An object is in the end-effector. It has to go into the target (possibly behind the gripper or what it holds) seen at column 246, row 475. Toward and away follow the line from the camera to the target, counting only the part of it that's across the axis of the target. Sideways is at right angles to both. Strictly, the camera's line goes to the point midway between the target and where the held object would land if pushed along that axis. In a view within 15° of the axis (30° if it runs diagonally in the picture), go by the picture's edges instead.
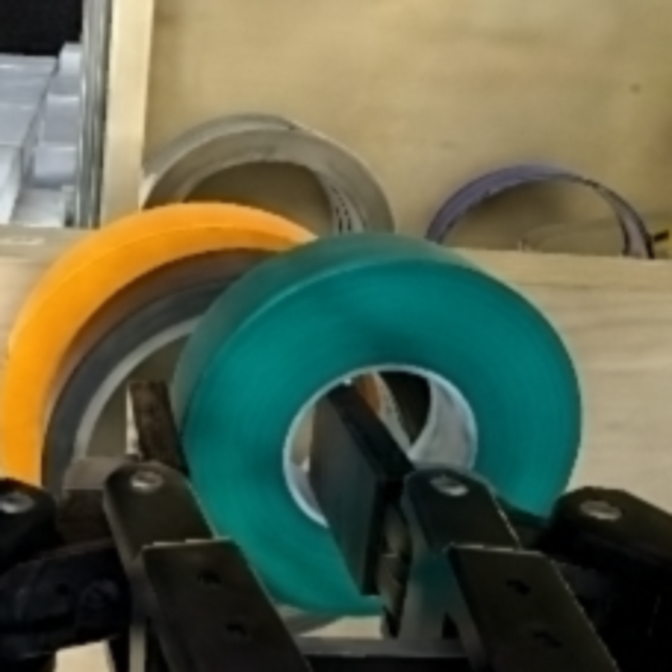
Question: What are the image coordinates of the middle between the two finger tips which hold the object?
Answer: x=242, y=429

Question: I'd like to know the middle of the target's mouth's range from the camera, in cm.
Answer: 21.1 cm

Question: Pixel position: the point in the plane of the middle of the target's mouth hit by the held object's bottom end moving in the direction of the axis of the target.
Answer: x=329, y=376

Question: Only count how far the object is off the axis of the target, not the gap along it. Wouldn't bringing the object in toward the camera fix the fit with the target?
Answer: No

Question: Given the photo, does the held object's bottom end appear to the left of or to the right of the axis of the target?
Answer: Right

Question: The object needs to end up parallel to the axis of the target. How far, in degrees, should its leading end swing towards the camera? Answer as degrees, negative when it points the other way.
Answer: 0

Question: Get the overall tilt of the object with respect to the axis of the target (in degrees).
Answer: 1°
